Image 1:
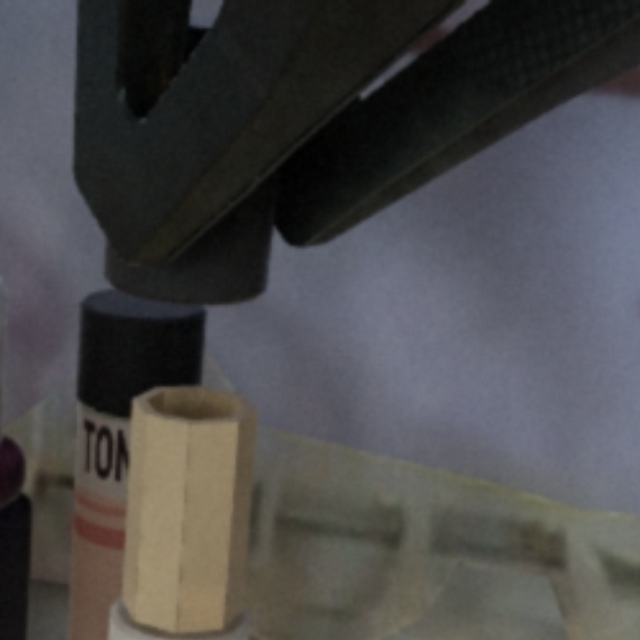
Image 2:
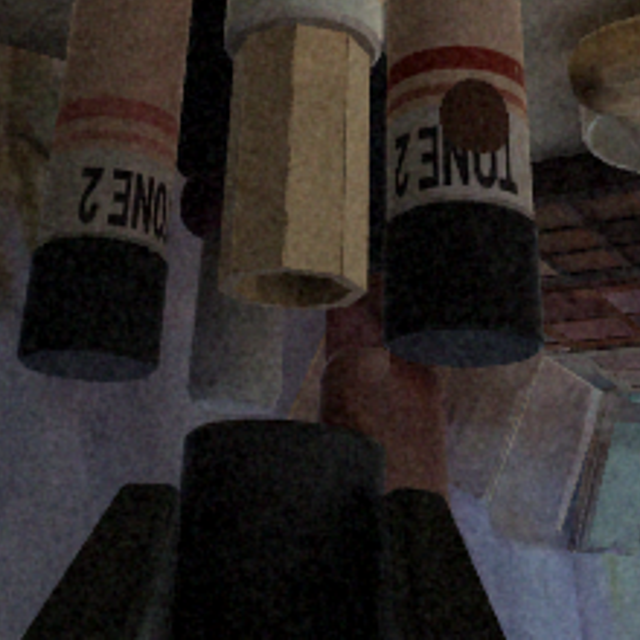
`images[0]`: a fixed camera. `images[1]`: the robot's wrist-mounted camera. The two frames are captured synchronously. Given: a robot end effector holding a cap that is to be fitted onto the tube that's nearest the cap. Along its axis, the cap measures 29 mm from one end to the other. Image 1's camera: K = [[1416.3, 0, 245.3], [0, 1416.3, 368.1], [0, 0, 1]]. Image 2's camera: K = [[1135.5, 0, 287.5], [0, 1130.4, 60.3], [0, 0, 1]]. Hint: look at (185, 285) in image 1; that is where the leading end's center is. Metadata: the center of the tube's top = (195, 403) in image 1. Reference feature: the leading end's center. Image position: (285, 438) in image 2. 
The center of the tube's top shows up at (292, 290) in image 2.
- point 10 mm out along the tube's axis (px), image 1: (201, 319)
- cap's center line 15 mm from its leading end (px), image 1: (196, 153)
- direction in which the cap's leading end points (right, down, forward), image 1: [-0.09, 0.95, 0.29]
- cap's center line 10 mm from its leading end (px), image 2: (278, 555)
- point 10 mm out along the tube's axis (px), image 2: (287, 397)
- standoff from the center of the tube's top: 13 mm
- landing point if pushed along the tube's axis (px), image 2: (291, 301)
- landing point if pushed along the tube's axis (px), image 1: (177, 394)
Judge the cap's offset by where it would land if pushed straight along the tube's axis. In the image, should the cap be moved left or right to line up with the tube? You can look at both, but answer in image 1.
Right
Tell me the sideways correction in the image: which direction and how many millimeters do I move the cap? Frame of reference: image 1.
Right, 2 mm
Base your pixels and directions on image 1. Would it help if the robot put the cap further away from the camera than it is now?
No
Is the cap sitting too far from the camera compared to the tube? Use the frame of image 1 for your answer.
Yes
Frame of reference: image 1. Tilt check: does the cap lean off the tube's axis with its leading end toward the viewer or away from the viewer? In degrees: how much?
0 degrees
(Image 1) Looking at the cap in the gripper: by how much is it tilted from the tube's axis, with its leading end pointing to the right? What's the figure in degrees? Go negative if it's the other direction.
-1
